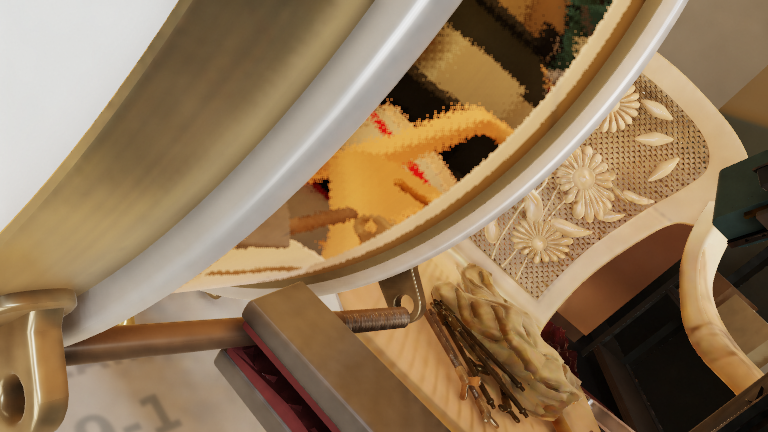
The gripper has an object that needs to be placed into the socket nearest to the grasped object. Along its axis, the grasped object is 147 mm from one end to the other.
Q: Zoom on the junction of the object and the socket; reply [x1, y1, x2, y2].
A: [330, 250, 460, 380]
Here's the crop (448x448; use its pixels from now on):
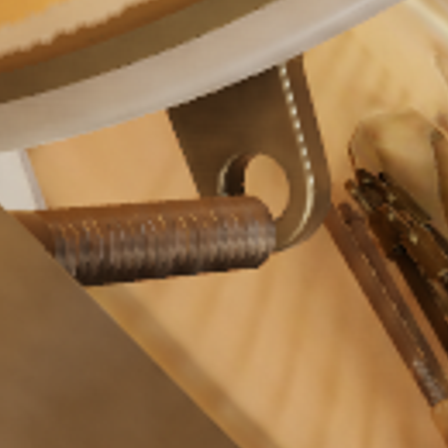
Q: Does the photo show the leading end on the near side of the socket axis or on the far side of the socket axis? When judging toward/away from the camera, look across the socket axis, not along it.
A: Near side
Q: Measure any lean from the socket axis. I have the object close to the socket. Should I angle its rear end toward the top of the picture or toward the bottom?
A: Bottom
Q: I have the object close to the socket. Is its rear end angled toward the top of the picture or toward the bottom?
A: Top
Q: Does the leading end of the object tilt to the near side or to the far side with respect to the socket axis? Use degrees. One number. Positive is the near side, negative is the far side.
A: 13
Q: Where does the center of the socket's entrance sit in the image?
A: [255, 189]
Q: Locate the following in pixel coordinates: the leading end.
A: [254, 231]
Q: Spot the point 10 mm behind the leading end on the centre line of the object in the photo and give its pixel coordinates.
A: [173, 238]
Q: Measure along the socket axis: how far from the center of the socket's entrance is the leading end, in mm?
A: 12 mm
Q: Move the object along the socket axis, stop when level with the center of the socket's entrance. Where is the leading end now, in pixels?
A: [314, 214]
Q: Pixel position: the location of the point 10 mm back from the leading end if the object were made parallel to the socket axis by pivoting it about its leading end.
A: [197, 246]
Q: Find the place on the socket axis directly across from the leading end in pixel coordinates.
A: [192, 204]
